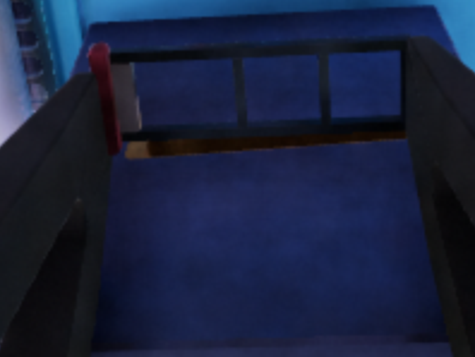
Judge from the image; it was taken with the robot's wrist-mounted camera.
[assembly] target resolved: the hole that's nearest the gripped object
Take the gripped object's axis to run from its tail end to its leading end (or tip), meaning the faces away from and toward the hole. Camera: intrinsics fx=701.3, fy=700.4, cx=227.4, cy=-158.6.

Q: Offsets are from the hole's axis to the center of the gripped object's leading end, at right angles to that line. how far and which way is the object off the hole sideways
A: 3.3 mm left
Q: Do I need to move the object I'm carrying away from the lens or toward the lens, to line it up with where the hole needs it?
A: I need to move it away from the lens.
